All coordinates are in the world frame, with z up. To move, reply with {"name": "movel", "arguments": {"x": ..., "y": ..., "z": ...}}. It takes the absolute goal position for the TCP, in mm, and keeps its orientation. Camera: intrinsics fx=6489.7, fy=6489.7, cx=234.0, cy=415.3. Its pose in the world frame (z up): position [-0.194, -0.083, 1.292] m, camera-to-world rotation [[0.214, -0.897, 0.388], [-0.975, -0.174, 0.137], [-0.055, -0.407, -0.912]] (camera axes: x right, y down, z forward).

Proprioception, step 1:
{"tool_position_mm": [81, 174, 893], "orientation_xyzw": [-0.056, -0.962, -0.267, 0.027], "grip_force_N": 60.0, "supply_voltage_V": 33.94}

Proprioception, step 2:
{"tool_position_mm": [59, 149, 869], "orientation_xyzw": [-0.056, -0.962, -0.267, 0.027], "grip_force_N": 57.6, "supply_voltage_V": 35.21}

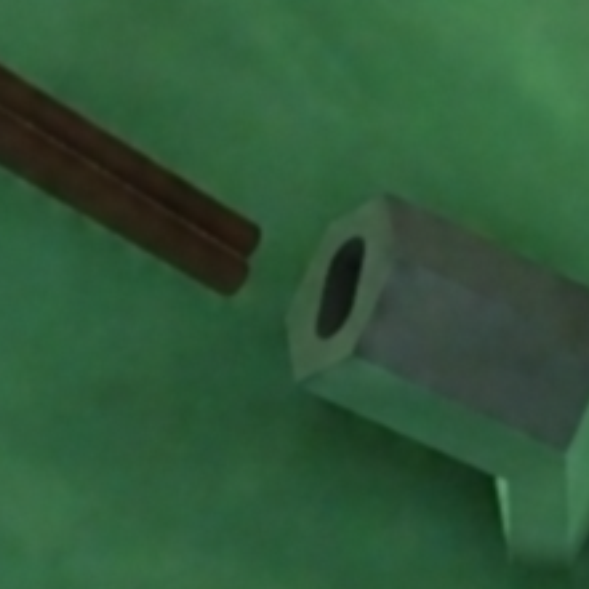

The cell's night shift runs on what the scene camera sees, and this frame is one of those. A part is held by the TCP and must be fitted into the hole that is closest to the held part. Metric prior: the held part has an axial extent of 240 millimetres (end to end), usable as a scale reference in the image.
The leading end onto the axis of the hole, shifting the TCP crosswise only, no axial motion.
{"name": "movel", "arguments": {"x": 59, "y": 147, "z": 872}}
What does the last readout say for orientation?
[-0.056, -0.962, -0.267, 0.027]
